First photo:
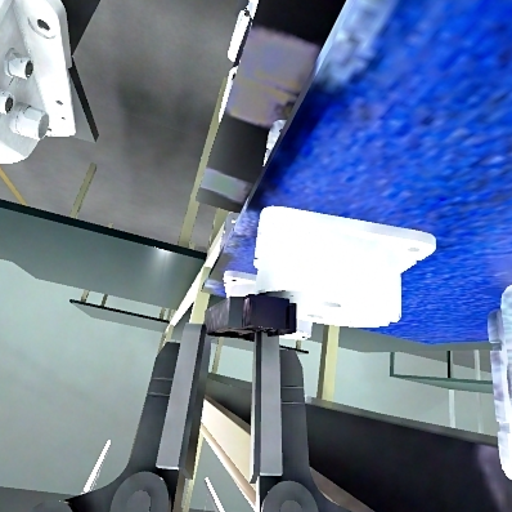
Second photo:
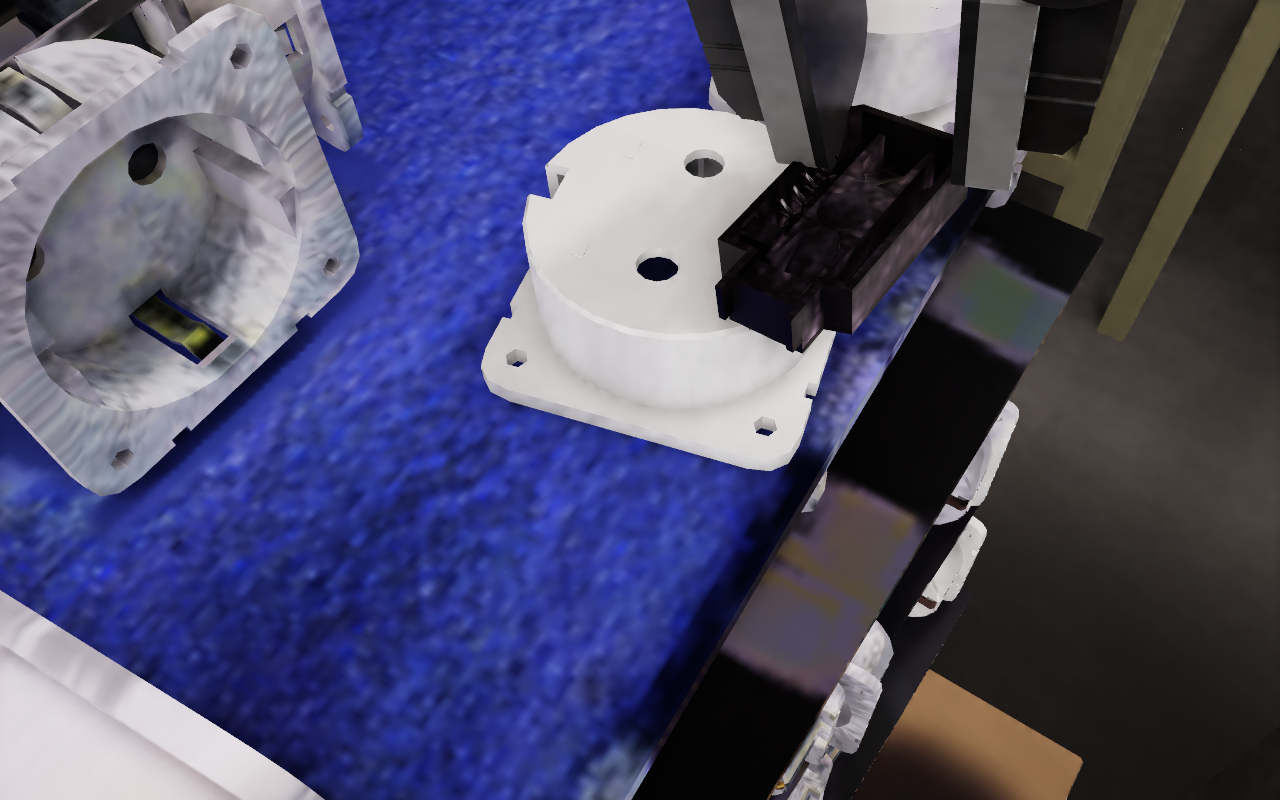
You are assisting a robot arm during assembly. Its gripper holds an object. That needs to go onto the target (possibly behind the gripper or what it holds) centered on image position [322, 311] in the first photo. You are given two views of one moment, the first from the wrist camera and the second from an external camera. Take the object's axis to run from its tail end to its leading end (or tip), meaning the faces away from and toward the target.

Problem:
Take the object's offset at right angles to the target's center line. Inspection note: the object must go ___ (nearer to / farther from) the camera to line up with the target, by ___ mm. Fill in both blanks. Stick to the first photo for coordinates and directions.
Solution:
Farther from, 4.6 mm
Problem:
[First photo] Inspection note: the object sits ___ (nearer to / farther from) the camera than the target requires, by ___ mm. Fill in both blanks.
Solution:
Nearer to, 4.6 mm
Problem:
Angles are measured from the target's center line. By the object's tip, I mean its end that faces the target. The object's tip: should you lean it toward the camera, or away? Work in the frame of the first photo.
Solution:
away
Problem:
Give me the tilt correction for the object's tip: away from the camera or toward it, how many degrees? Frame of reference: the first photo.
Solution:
Away from the camera, 2°
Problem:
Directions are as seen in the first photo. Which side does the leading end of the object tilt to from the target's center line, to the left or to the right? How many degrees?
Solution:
7 degrees left
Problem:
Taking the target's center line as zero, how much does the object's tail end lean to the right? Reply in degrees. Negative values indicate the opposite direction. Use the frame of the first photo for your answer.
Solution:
+7
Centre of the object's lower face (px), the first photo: [248, 306]
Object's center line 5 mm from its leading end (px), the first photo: [247, 324]
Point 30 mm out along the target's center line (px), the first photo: [310, 426]
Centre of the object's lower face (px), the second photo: [840, 246]
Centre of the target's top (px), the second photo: [681, 212]
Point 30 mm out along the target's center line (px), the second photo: [683, 14]
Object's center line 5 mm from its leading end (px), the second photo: [840, 216]
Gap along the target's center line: 3.2 mm
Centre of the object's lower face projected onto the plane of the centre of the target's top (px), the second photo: [837, 264]
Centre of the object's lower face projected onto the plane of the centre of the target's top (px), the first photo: [250, 295]
